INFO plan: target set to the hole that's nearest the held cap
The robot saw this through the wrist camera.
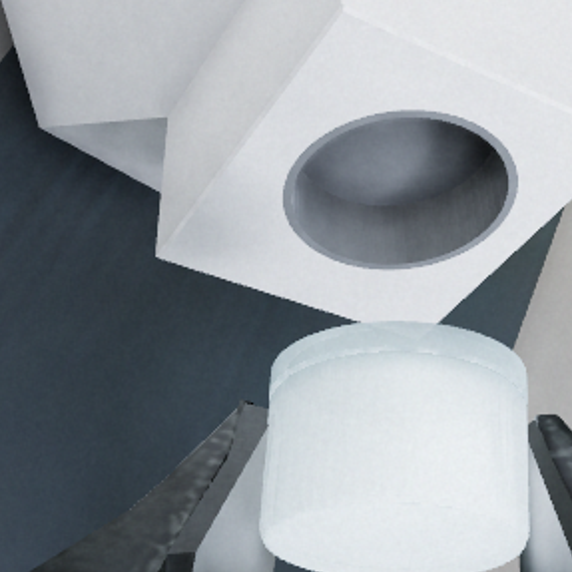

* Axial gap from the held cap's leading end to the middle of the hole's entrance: 36.6 mm
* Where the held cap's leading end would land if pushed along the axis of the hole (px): [381, 166]
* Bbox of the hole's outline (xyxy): [292, 117, 508, 264]
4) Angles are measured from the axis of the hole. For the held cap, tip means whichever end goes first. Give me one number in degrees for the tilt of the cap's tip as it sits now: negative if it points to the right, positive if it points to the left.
-5°
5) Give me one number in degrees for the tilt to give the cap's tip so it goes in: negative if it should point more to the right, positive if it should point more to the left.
+5°
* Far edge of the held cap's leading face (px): [404, 429]
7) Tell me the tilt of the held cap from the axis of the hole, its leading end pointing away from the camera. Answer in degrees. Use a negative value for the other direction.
-8
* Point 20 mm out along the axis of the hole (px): [410, 303]
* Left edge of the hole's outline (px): [290, 205]
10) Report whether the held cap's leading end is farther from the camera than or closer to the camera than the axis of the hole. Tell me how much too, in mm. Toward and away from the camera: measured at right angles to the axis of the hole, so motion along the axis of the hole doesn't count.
Closer, 6.9 mm
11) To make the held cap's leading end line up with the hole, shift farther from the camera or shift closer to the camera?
Farther
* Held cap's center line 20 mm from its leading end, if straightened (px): [410, 530]
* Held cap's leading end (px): [398, 380]
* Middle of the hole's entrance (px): [400, 196]
